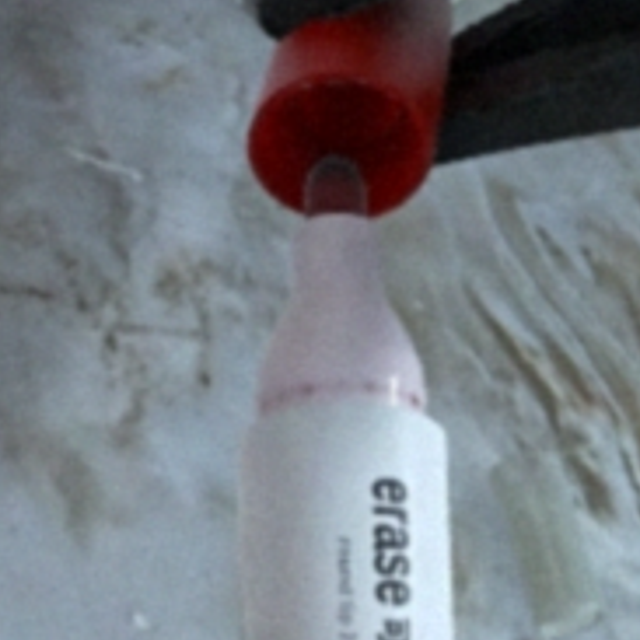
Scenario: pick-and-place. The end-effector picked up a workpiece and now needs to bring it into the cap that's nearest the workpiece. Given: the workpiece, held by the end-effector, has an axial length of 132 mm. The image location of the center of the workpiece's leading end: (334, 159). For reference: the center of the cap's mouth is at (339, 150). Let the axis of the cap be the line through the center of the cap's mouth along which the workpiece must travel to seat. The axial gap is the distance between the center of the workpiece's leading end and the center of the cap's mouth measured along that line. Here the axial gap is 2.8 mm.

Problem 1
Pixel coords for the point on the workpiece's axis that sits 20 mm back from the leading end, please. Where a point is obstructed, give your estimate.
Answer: (339, 363)

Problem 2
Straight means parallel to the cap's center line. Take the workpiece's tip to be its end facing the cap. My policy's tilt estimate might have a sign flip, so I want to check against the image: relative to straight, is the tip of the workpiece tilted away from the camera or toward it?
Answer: The tip is tilted toward the camera.

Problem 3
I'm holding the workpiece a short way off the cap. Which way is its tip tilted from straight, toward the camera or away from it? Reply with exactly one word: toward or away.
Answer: toward

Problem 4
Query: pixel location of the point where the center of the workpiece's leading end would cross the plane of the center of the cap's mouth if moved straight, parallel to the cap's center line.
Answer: (337, 145)

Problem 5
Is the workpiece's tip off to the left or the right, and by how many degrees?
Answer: The left, 10°

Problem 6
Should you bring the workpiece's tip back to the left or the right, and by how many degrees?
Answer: The right, 10°

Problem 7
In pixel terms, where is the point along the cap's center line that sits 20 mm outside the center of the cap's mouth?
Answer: (314, 266)

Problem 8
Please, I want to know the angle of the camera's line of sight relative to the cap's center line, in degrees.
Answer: 27
